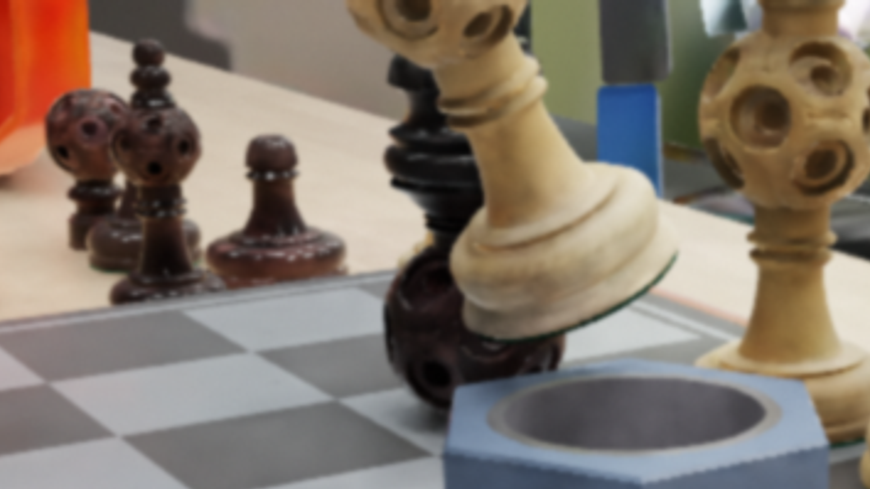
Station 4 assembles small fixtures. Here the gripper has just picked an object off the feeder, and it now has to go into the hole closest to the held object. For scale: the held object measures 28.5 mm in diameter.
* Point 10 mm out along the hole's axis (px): (633, 330)
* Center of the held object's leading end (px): (573, 281)

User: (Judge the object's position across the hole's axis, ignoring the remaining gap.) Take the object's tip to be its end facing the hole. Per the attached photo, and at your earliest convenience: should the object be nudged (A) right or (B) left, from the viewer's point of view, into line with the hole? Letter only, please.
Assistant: A

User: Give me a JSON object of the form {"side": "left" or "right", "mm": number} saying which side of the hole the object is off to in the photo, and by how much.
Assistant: {"side": "left", "mm": 7}
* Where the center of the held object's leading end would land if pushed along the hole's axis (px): (575, 376)

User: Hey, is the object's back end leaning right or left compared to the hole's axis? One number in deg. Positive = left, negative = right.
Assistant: 20

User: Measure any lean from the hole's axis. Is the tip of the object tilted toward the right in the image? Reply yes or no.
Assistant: yes
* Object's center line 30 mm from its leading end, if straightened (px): (568, 37)
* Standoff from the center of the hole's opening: 12 mm
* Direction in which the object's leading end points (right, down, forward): [0.32, 0.81, 0.49]

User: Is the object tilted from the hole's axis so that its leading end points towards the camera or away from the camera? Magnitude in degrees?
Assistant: Away, 12°

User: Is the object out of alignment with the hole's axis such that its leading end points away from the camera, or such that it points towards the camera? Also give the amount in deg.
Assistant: Away, 12°
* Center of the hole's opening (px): (634, 411)

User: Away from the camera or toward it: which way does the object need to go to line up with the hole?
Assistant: toward

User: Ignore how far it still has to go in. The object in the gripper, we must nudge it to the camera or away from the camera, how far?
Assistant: To the camera, 16 mm.
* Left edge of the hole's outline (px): (501, 413)
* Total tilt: 23°
